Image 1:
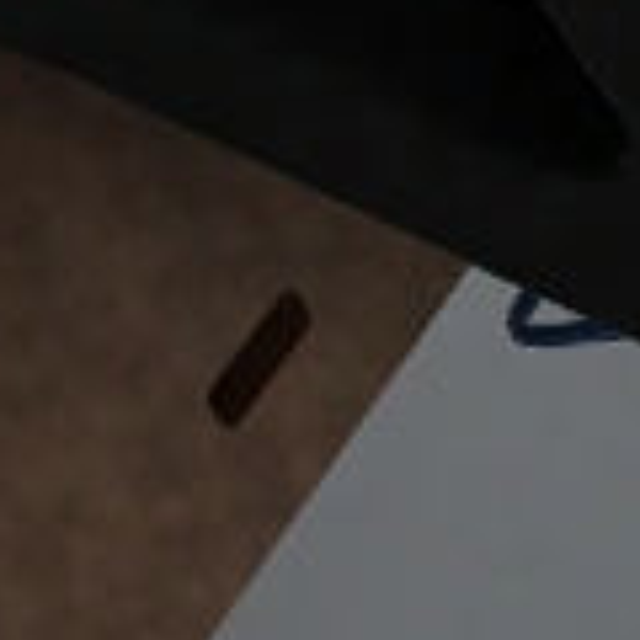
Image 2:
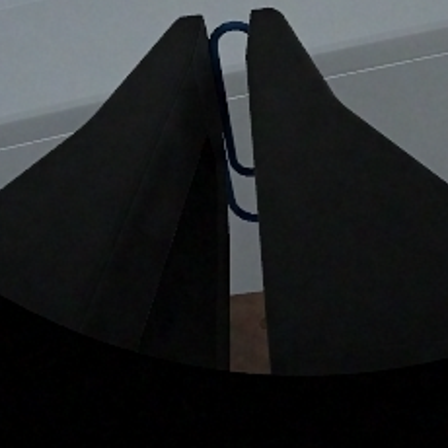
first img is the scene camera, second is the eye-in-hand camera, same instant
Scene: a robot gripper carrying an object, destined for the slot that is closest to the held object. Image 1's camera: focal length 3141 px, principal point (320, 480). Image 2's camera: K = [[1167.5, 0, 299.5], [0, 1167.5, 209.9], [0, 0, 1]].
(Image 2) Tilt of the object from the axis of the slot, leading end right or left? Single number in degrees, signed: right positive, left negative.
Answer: -6
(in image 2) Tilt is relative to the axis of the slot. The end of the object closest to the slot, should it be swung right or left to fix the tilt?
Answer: It should be swung right.
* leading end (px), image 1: (521, 298)
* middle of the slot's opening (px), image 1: (260, 358)
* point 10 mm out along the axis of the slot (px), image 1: (407, 324)
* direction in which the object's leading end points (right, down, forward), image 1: [-0.66, 0.06, 0.74]
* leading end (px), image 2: (260, 221)
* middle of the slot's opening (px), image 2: (292, 319)
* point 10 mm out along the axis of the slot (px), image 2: (275, 262)
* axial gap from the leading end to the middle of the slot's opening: 16.6 mm
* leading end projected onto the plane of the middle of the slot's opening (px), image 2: (288, 318)
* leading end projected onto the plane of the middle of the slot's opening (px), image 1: (269, 356)
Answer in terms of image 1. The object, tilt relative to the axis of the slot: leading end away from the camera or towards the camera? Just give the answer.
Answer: away
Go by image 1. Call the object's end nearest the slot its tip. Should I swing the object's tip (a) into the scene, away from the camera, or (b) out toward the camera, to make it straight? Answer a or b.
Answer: b
